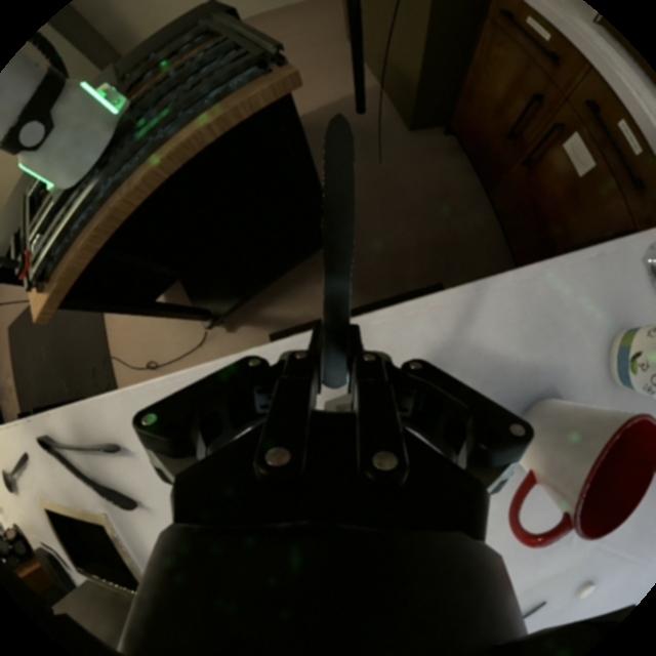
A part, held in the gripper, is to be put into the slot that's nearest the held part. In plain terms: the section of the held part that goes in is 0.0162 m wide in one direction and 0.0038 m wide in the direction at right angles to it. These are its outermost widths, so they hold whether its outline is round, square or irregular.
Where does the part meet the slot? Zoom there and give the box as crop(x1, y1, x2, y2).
crop(260, 290, 420, 450)
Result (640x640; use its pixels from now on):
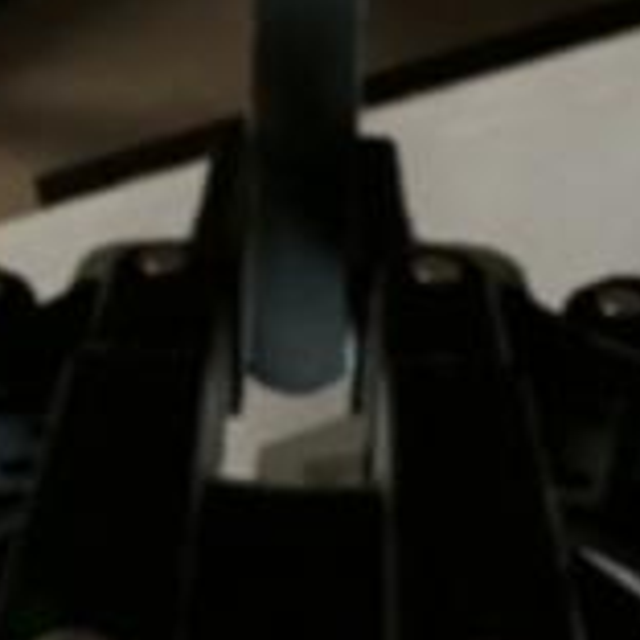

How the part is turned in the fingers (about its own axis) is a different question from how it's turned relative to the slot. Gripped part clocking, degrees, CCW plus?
+8.7°

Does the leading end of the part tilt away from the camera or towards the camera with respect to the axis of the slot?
away

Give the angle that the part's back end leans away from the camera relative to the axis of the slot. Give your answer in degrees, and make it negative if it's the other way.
-5.0

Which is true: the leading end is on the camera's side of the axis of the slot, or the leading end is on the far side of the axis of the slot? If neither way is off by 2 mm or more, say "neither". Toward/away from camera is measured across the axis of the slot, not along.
neither

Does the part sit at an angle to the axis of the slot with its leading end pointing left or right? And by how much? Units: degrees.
10.0 deg left

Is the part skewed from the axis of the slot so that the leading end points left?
yes
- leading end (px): [297, 394]
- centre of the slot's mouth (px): [369, 464]
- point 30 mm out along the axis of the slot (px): [342, 282]
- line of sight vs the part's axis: 61.0 deg
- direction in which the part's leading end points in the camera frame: [-0.02, 0.96, 0.29]
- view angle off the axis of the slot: 61.7 deg
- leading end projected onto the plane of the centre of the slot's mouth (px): [310, 472]
